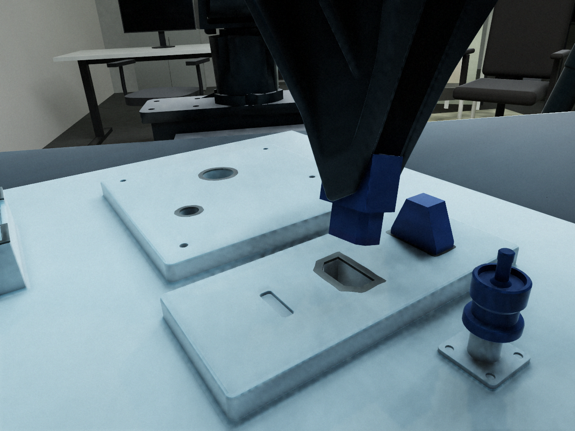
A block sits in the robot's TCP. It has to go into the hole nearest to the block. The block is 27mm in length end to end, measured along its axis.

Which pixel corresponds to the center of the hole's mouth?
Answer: (344, 272)

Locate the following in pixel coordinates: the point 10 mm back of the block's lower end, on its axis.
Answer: (355, 206)

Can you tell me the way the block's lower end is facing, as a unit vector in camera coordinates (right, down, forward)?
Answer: [-0.11, 0.98, 0.19]

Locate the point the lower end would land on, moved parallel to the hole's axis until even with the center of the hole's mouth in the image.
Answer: (350, 278)

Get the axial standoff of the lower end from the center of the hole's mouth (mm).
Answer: 14.6 mm

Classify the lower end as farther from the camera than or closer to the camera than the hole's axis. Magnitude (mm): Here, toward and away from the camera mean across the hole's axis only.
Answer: closer, 3.1 mm

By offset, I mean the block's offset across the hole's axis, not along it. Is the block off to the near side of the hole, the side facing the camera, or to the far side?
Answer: near

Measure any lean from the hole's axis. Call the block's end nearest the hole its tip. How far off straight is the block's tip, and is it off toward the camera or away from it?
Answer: 16°, toward the camera

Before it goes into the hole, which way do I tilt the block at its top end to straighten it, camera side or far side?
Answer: Camera side

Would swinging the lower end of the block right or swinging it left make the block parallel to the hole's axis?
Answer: right

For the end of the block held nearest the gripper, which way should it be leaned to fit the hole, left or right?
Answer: left

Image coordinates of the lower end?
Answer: (351, 238)

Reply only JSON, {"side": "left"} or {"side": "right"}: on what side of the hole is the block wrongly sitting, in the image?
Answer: {"side": "right"}

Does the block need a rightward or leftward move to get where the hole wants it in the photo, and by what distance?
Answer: Leftward, 1.9 mm
